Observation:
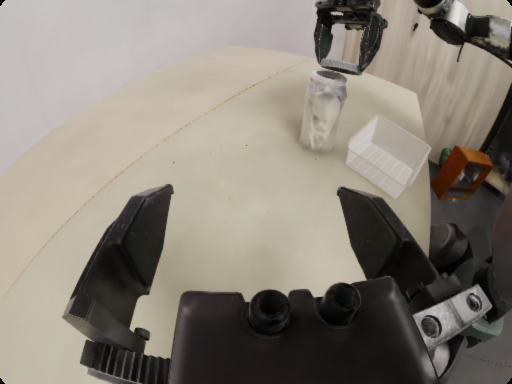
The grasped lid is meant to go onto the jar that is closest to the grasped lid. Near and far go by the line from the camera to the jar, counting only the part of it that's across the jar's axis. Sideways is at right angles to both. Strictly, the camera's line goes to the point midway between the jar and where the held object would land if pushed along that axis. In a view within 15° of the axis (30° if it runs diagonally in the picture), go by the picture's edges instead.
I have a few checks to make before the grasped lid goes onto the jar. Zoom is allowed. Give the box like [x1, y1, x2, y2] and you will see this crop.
[290, 10, 390, 110]
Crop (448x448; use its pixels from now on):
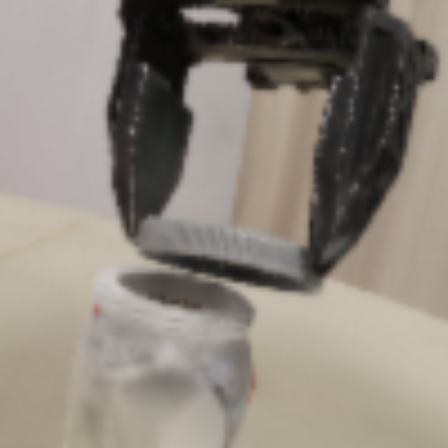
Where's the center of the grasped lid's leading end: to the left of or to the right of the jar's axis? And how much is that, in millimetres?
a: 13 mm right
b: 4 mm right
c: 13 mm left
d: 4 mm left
a
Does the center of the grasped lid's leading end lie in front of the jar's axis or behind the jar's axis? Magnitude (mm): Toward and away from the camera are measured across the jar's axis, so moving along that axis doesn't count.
Can't tell exactly from this view: somewhere between 22 mm in front and 1 mm in front. I'd look again from closer, or from another side.
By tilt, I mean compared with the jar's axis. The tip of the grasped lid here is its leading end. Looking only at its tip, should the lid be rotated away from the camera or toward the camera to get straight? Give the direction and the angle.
Away from the camera, 20°
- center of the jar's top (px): (177, 288)
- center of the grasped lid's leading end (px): (229, 272)
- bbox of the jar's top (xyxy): [99, 264, 254, 316]
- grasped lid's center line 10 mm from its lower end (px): (234, 237)
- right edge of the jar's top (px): (254, 307)
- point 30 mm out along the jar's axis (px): (193, 188)
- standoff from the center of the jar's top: 11 mm
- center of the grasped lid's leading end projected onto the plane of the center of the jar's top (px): (222, 307)
